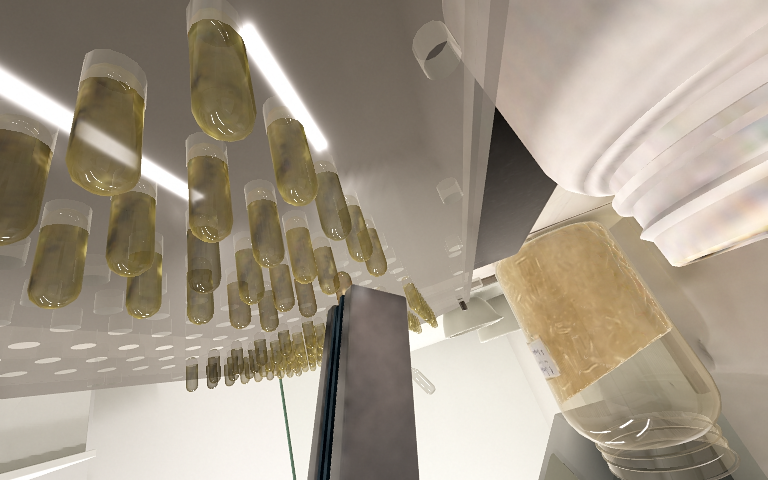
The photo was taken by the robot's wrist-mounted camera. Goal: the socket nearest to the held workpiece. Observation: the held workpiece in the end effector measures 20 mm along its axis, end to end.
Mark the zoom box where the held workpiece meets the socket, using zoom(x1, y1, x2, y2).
zoom(280, 220, 380, 320)
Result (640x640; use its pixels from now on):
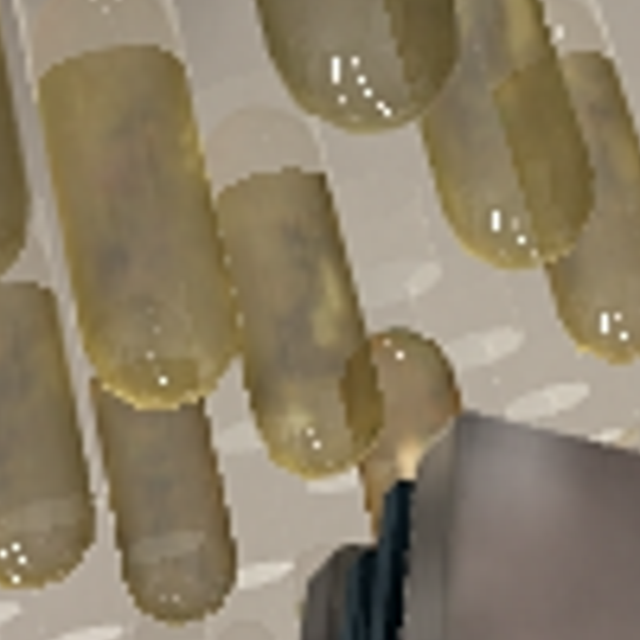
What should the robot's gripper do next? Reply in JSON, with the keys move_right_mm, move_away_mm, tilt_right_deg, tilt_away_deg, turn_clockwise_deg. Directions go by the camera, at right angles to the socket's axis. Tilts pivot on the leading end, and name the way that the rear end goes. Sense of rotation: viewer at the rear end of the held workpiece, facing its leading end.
{"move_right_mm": 0.7, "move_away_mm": 3.9, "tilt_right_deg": 1, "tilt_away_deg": 5, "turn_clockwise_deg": 0}
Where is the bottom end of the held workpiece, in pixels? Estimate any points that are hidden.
[386, 335]
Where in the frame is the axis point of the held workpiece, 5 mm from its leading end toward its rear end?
[406, 418]
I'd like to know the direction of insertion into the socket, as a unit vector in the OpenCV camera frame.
[-0.29, -0.86, 0.41]
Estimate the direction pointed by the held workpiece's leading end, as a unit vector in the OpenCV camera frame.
[-0.29, -0.83, 0.48]
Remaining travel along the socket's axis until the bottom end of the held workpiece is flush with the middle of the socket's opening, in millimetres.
4.4 mm
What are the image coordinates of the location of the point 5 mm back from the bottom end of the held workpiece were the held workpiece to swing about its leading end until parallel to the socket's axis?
[408, 420]
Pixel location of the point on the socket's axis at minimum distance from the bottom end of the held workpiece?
[404, 355]
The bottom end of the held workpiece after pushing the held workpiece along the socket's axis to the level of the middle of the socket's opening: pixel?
[367, 261]
